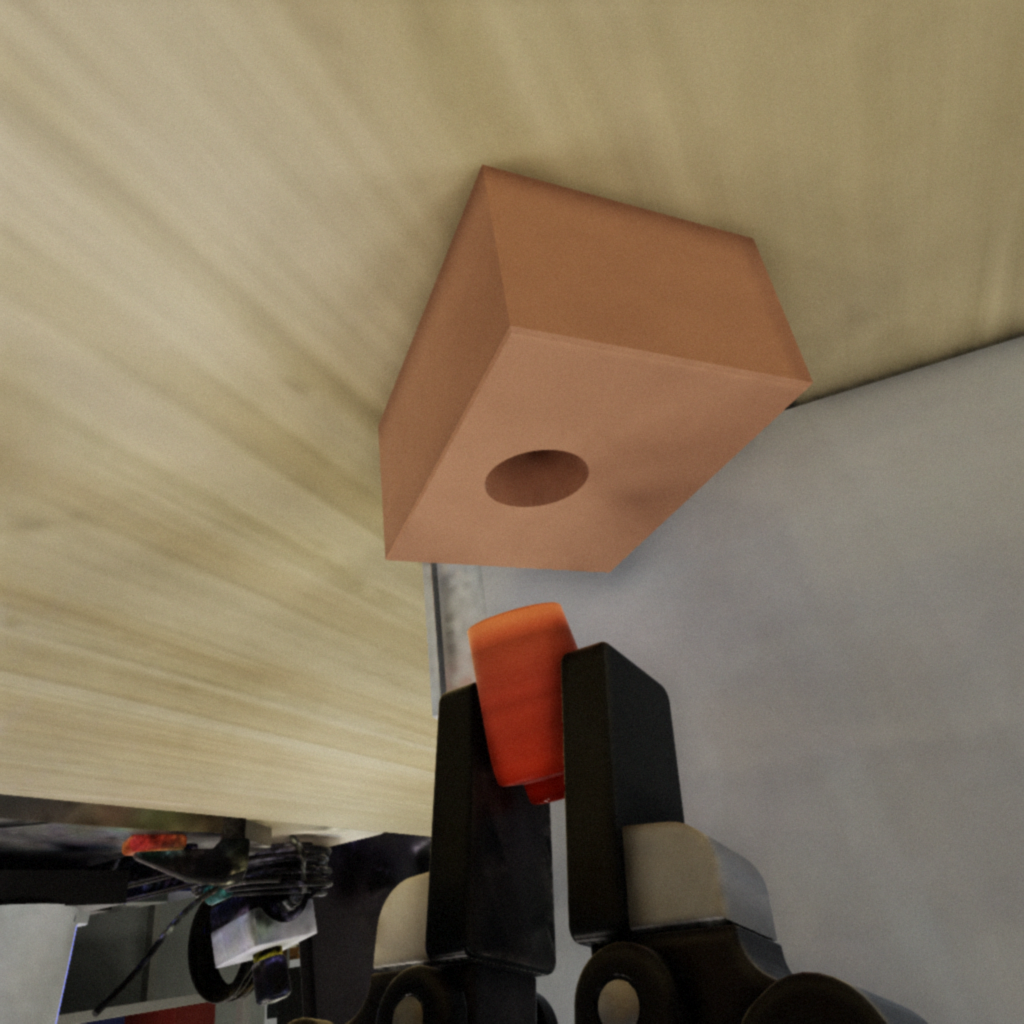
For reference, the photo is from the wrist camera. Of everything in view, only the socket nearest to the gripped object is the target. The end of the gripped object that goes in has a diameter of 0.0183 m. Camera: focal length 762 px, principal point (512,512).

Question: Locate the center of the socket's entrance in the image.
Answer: (536,480)
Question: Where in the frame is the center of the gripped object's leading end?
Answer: (513,617)
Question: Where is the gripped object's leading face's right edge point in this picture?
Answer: (560,603)
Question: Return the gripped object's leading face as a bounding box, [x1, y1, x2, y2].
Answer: [466, 601, 560, 632]
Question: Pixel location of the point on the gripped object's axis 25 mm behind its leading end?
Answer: (558,775)
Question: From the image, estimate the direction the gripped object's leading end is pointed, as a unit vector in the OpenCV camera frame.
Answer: [-0.27, -0.92, 0.28]
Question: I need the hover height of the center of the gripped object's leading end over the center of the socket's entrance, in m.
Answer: 0.0262 m
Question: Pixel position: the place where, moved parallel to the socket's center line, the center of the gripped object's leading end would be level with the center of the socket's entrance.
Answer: (494,480)
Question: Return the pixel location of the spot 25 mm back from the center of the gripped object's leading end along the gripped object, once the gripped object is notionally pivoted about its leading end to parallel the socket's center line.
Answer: (536,777)
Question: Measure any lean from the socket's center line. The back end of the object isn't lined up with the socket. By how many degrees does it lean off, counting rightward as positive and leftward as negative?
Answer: +7°
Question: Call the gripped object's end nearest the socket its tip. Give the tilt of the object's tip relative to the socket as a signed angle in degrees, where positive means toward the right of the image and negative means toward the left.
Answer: -7°
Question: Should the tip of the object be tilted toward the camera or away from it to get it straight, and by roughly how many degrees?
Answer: Away from the camera, 13°
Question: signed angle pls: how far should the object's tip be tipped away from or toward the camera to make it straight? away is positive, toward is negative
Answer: +13°
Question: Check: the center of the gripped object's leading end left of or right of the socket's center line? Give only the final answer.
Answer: Left
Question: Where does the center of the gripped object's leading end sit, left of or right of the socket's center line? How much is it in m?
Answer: Left, 0.0075 m
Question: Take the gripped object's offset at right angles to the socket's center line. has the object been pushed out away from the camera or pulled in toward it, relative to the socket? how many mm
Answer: pulled in toward the camera, 2.3 mm
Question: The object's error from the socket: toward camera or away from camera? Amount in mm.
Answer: Toward camera, 2.3 mm.
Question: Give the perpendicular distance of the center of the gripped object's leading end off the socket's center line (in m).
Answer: 0.0078 m
